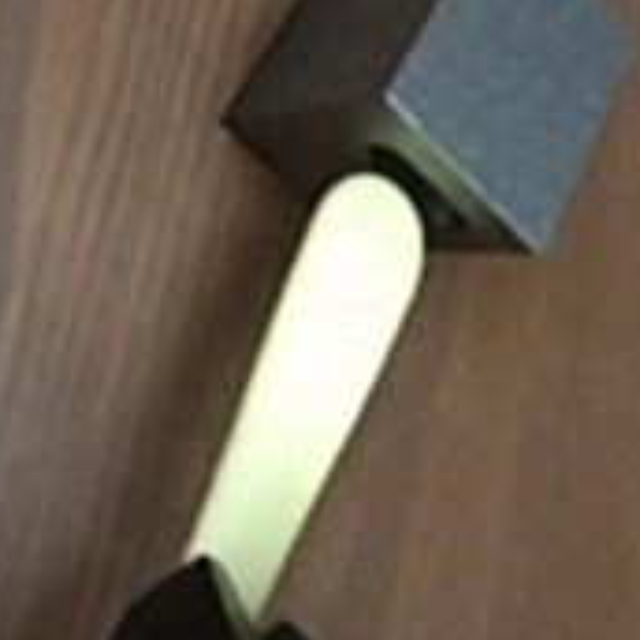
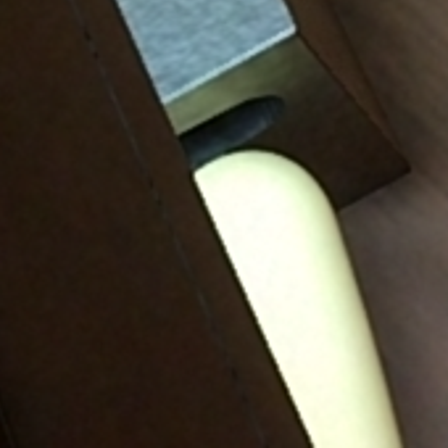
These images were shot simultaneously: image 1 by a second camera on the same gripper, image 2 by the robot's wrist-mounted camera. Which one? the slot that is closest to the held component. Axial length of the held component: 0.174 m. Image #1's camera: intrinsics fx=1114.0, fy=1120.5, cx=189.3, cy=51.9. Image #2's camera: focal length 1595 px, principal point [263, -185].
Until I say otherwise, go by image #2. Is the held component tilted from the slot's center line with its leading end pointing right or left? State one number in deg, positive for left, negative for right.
-3
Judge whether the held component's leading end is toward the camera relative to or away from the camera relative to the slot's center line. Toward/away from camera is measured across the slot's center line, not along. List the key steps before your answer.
Image #2: leading end at [217, 167], slot at [197, 146]
Image #1: leading end at [390, 190], slot at [417, 188]
Let g be the gap along the axis, d the offset away from image #2's camera, and s the offset to the right in image #2
s ≈ 1.4 mm
In image #2 it looks 3.2 mm out along the axis: 0.88 g + 0.47 d = 3.2
In image #1 it looks -3.8 mm across the axis (right is positive): -0.75 d + 0.67 s = -3.8
Solving: g = 0.3 mm, d = 6.3 mm
=> away
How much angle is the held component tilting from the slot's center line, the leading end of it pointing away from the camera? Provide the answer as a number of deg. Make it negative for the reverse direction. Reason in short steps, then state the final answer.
If it were straight, the held component would be seen about 63° from end-on
It's seen about 54° from end-on
Its rear end leans 63 - 54 = 9° toward the camera, so its leading end points away from the camera
=> +9
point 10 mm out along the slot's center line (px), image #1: [391, 237]
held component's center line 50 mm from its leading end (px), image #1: [278, 457]
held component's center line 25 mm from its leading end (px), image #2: [276, 345]
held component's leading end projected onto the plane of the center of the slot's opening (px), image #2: [217, 165]
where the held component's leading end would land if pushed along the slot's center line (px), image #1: [391, 189]
